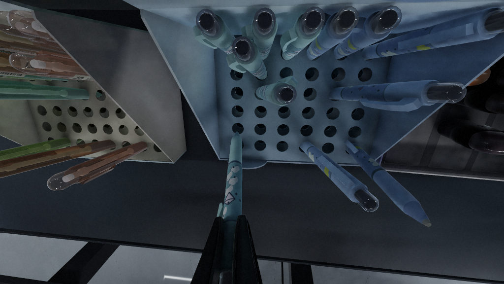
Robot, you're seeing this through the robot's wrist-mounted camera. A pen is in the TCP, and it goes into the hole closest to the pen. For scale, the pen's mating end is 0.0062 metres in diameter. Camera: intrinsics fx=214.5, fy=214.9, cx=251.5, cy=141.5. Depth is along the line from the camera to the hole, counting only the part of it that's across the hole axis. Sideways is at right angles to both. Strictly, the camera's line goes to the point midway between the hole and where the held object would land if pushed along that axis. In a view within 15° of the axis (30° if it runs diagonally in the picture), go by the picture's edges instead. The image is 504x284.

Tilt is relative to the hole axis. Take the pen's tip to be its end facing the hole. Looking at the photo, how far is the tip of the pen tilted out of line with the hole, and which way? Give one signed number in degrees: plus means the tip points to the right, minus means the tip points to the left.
-13°
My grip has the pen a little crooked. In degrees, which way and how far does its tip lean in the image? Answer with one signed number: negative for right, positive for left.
13°
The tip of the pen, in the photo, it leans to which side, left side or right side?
left
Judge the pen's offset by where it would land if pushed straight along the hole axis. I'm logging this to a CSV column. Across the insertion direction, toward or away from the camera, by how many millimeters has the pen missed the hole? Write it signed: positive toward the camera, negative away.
-1.8
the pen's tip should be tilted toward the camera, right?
no
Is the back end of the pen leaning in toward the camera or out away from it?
away
